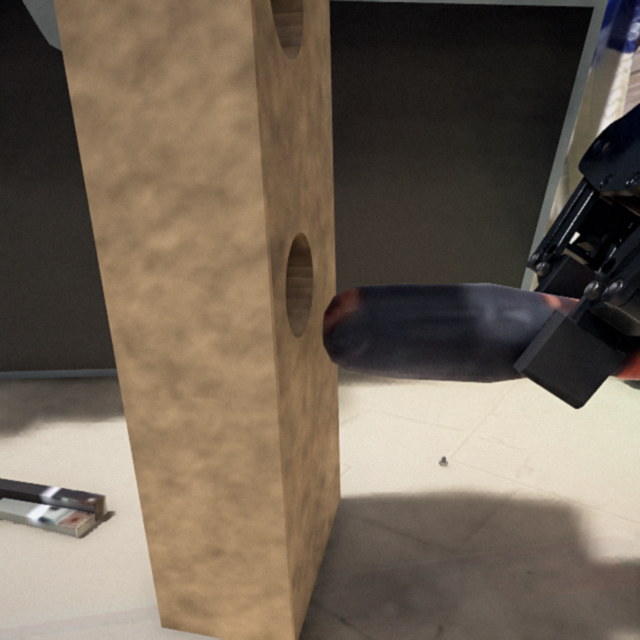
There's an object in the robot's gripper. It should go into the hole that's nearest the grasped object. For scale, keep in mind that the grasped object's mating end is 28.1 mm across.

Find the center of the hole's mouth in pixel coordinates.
[300, 285]
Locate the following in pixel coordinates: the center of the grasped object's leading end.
[322, 329]
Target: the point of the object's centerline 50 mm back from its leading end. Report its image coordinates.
[497, 333]
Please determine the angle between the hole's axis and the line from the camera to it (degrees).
75°
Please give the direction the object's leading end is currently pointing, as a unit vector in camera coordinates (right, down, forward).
[-0.99, -0.02, 0.10]
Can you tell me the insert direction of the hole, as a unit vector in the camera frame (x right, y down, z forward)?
[-0.97, -0.05, 0.22]
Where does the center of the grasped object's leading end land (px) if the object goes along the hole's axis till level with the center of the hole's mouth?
[305, 328]
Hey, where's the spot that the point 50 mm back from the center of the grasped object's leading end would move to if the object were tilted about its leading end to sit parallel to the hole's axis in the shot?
[500, 337]
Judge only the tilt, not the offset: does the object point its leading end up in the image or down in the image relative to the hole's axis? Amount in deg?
Down, 1°
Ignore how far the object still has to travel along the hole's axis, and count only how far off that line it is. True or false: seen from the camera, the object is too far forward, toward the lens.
False
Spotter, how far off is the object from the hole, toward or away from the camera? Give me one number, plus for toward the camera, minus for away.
-7.6 mm
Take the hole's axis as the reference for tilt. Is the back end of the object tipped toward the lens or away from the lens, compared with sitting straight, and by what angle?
Away from the lens, 7°
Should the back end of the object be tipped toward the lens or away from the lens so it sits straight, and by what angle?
Toward the lens, 7°
